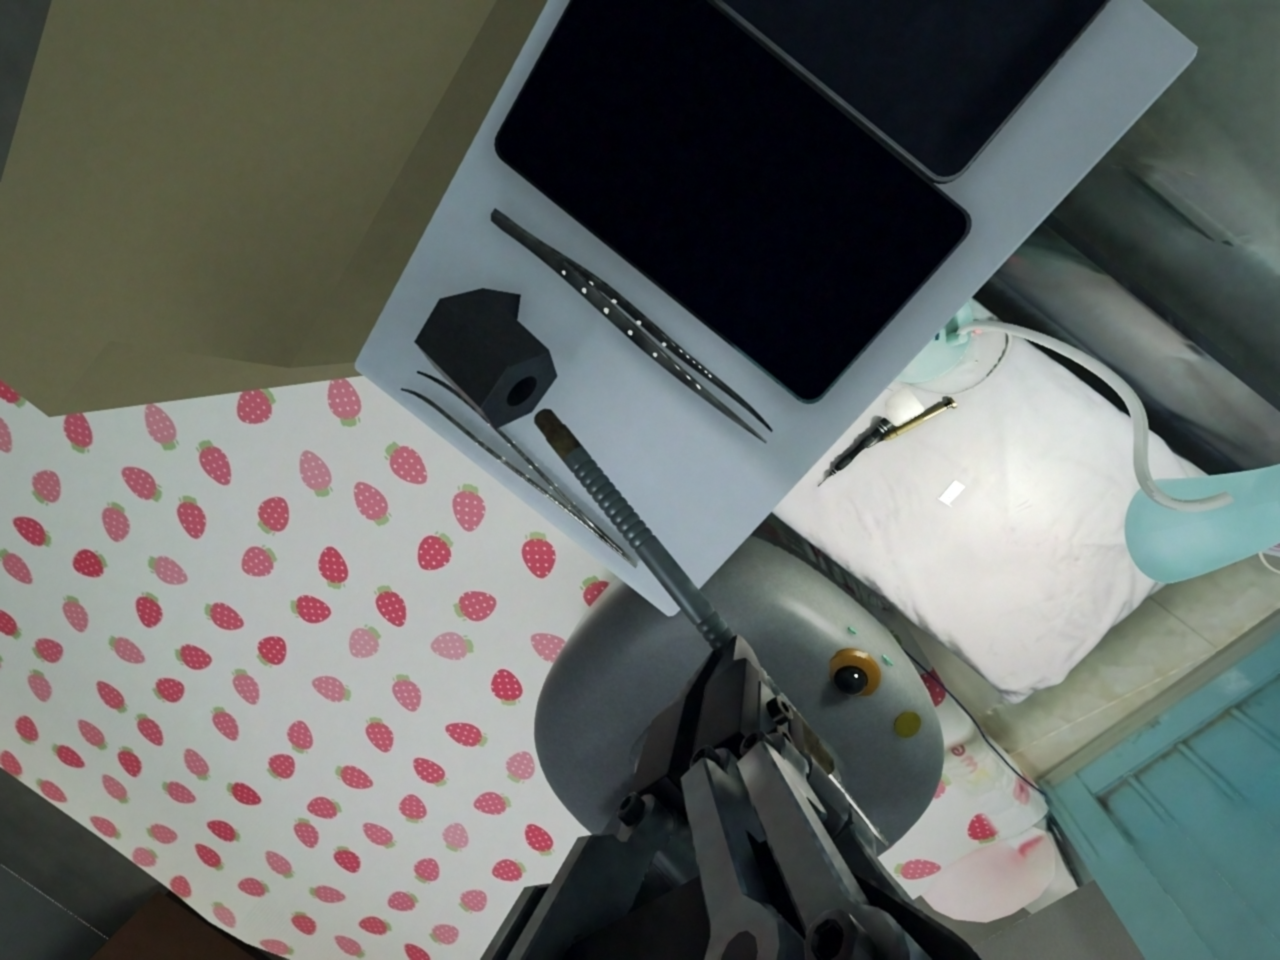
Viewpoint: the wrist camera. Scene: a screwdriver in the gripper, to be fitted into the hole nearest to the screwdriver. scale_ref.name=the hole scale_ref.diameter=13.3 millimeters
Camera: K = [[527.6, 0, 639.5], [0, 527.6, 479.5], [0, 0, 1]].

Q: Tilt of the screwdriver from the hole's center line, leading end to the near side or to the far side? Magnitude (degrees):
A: 3° to the near side

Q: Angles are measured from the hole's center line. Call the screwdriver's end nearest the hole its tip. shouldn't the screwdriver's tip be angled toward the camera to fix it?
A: no

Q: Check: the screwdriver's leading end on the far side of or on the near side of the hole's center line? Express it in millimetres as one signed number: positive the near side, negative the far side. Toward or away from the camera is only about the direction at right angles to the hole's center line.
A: 6.3

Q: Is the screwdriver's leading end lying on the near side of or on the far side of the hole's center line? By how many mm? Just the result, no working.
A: 6.3 mm to the near side
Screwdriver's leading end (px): (540, 413)
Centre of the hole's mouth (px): (522, 391)
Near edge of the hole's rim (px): (515, 384)
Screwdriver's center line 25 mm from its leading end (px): (586, 470)
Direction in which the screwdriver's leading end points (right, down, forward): [-0.63, -0.76, 0.16]
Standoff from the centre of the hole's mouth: 13.9 mm
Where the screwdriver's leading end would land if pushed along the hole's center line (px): (513, 387)
